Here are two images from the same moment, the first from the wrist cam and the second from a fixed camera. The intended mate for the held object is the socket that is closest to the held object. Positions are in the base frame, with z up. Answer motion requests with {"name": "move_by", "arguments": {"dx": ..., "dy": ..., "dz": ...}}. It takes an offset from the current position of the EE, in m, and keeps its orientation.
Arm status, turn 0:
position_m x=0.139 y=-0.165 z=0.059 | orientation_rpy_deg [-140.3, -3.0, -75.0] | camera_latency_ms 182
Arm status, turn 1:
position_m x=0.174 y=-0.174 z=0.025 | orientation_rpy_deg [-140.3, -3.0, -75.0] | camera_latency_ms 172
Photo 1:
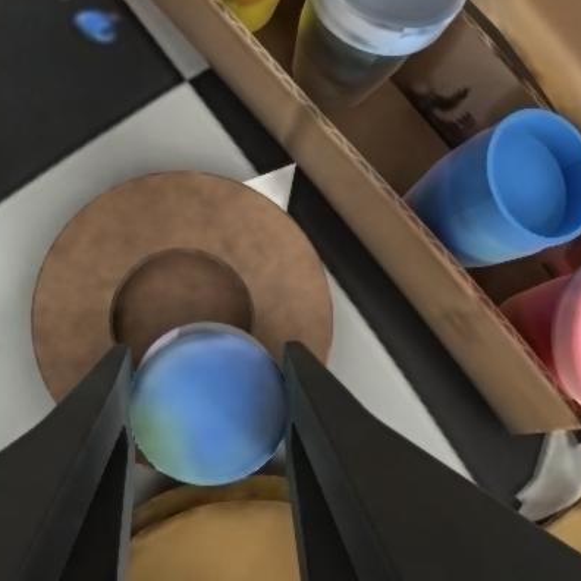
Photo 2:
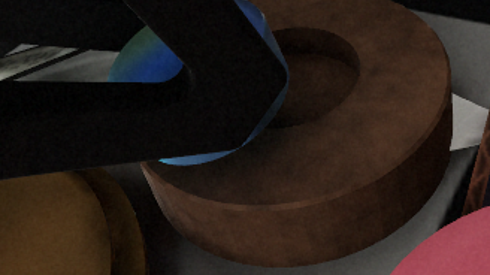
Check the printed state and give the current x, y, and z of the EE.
x=0.174 y=-0.174 z=0.025
